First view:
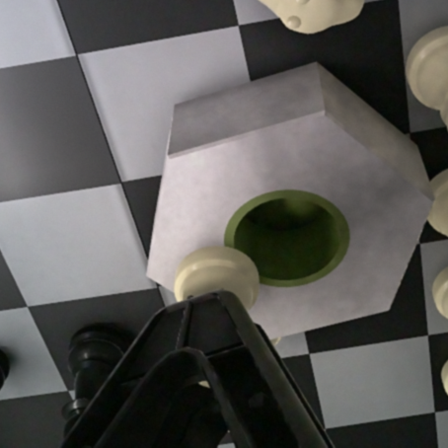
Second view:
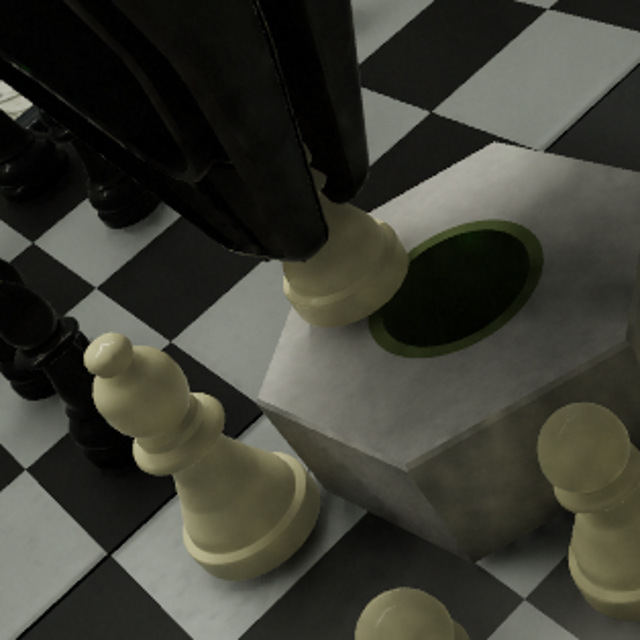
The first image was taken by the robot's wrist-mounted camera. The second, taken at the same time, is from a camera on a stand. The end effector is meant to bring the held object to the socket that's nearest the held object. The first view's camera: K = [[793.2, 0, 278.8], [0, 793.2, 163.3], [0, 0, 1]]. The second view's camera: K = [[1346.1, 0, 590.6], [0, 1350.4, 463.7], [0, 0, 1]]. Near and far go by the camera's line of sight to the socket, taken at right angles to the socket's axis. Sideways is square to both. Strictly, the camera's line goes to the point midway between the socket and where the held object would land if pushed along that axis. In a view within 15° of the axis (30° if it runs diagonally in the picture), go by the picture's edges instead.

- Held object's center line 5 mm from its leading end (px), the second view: x=333, y=253
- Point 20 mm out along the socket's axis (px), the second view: x=374, y=151
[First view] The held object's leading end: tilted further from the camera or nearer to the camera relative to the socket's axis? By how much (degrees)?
0°
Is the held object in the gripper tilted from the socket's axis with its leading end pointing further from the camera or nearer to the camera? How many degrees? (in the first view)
0°
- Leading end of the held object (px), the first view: x=217, y=276
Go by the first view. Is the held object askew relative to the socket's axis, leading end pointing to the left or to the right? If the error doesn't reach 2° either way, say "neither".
neither
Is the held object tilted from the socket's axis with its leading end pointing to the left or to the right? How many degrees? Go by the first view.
0°
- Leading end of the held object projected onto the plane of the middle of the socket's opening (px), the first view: x=217, y=276
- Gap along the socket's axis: 0 mm
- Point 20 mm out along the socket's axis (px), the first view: x=293, y=323
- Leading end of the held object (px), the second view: x=353, y=283
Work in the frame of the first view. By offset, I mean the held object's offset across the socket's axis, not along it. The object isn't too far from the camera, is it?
Yes, it is.
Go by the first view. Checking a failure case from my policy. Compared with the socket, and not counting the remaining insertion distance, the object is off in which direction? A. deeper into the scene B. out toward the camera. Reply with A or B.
A
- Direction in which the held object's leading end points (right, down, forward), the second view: [0.34, 0.62, 0.71]
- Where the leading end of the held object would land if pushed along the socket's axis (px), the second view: x=353, y=283
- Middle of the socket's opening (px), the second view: x=454, y=286
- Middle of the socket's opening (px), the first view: x=287, y=240
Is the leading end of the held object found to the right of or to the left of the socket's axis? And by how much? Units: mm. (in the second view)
Left, 10 mm
